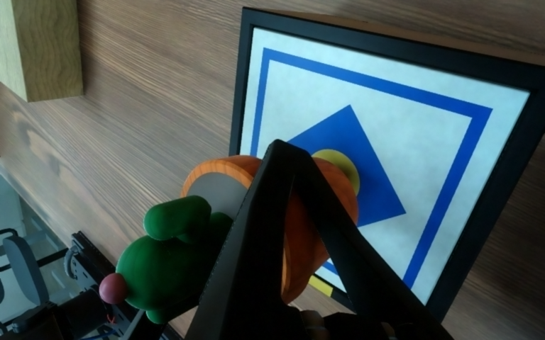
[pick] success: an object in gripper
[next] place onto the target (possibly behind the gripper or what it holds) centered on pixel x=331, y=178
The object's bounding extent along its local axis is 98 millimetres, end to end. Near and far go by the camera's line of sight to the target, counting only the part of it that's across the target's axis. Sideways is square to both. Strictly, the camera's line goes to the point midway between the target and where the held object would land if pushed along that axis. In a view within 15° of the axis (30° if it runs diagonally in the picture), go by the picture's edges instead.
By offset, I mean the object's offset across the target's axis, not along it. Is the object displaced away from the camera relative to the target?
Yes
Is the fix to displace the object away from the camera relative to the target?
No
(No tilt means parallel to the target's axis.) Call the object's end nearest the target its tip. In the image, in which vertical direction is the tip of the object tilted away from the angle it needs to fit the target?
Down
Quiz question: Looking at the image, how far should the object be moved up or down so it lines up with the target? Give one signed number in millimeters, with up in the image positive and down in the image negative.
+5.7 mm
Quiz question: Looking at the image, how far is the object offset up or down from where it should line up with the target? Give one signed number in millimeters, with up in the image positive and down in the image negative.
-5.7 mm
